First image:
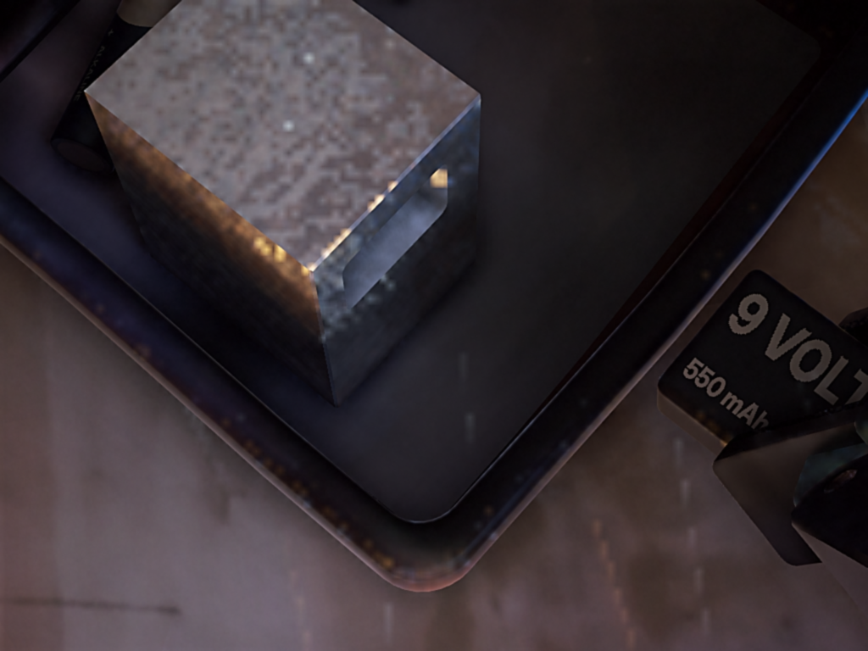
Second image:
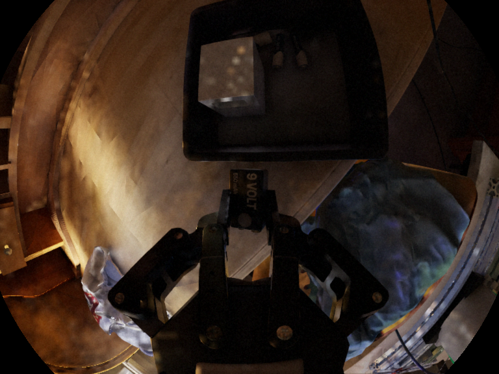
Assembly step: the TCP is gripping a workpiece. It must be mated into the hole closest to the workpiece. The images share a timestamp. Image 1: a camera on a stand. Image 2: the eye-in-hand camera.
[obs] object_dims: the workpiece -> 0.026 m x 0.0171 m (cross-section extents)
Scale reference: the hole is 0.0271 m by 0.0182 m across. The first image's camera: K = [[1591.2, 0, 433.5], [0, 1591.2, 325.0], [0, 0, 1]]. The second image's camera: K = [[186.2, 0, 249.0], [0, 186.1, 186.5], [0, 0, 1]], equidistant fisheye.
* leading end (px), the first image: [702, 336]
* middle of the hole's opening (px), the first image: [396, 237]
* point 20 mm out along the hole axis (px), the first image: [485, 306]
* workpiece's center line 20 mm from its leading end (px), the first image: [801, 411]
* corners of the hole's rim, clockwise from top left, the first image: [447, 159], [447, 208], [347, 312], [341, 269]
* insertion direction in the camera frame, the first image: [-0.76, -0.60, 0.26]
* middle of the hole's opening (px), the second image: [230, 104]
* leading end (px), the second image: [249, 169]
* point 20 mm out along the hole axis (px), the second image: [230, 128]
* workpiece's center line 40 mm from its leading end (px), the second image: [248, 220]
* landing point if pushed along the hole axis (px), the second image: [248, 100]
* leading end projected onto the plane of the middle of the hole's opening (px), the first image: [457, 153]

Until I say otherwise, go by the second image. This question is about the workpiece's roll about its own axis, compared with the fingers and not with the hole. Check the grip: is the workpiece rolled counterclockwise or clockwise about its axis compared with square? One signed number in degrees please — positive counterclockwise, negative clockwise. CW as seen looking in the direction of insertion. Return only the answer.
21.2

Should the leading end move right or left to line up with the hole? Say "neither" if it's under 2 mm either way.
left

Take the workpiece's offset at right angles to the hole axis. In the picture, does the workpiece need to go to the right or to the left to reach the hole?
It needs to go to the left.

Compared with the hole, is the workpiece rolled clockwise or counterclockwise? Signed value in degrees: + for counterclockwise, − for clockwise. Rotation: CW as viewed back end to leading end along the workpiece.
9.1

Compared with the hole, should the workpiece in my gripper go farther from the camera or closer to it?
It should go farther from the camera.

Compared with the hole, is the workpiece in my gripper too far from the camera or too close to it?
It's too close to the camera.

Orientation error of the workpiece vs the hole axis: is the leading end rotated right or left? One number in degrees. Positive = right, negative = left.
1.2

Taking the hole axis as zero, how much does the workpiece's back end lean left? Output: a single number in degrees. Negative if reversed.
1.2
